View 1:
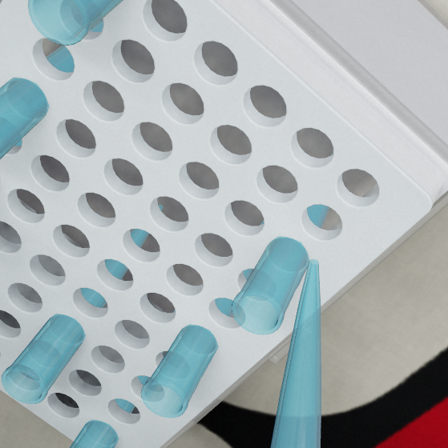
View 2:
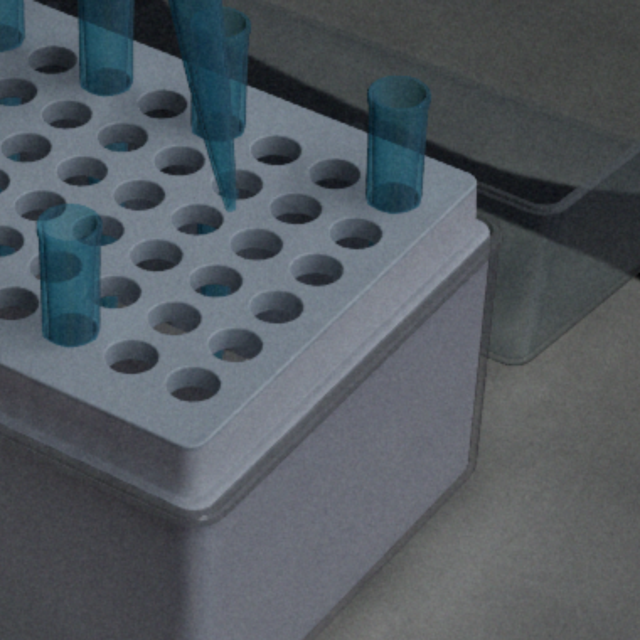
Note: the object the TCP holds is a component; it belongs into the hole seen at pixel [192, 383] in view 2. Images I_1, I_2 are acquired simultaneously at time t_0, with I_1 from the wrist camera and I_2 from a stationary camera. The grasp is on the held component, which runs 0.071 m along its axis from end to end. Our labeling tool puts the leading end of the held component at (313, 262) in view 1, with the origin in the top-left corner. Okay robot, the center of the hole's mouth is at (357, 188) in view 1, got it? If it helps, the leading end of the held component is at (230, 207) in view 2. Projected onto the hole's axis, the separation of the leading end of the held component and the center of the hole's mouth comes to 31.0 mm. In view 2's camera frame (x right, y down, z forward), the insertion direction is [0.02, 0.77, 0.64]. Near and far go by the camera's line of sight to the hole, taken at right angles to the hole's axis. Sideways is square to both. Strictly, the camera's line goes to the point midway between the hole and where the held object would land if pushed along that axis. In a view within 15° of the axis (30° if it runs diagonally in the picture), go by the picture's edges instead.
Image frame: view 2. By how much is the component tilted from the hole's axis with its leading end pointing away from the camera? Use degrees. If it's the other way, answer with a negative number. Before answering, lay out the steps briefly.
If it were straight, the component would be seen about 53° from end-on
It's seen about 41° from end-on
Its tail end leans 53 - 41 = 12° toward the camera, so its leading end points away from the camera
Answer: +12
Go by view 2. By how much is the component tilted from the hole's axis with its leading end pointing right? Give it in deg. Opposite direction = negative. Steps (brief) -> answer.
Leading end at (230, 207)
30 mm back along its center line: (204, 55)
If it were straight, that would be at (234, 21)
The difference has a component of 29.5 px left
At about 7.8 px/mm, that's 29.5 / 7.8 = 3.8 mm
Its tail end leans asin(3.8 / 30) = 7° that way, so its leading end points right
Answer: +7
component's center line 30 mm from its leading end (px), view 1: (298, 419)
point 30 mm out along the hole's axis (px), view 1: (311, 284)
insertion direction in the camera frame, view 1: [0.21, -0.61, 0.76]
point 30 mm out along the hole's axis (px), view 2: (194, 212)
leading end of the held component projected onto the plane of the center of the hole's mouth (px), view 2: (227, 385)
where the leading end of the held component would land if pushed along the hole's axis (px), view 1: (361, 165)
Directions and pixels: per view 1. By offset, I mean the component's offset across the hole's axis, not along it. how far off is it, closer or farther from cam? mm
closer, 4.7 mm
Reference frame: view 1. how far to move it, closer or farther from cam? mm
farther, 4.7 mm
